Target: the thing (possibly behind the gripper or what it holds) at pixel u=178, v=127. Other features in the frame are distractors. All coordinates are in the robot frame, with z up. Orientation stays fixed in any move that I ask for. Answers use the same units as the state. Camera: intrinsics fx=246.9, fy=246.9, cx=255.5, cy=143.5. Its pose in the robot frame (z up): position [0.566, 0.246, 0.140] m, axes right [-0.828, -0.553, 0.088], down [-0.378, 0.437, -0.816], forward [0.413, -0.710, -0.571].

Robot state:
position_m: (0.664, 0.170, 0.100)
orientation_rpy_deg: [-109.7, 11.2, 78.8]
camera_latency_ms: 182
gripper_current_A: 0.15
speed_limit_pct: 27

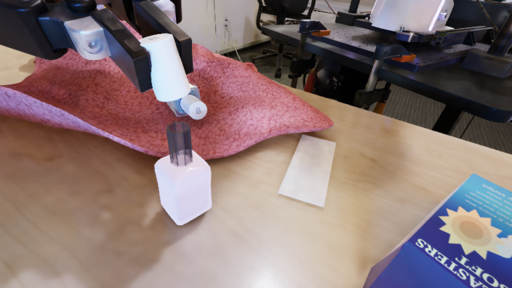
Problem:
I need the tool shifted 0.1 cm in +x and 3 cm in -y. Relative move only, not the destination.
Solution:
(0.001, -0.030, 0.000)
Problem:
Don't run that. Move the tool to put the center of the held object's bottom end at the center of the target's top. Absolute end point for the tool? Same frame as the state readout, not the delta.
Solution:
(0.662, 0.171, 0.081)
